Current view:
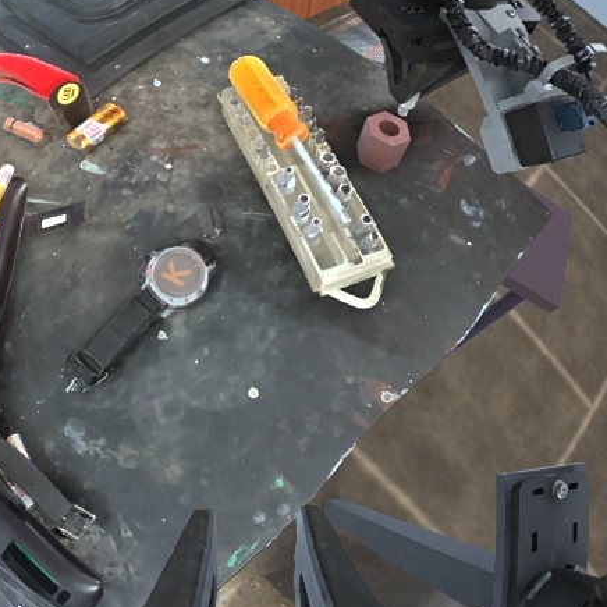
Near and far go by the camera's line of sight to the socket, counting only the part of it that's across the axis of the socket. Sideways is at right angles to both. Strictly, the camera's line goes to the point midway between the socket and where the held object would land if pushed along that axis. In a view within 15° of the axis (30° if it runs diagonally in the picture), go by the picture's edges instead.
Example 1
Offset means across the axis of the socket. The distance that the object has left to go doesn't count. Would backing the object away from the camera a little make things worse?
No
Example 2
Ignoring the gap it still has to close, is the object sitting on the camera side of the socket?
Yes
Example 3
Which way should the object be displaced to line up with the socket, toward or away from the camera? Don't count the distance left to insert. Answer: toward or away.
away
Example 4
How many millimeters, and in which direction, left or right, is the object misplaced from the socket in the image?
4.0 mm, right
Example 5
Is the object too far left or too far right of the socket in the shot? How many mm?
Right, 4.0 mm
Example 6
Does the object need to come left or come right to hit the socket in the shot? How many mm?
Left, 4.0 mm
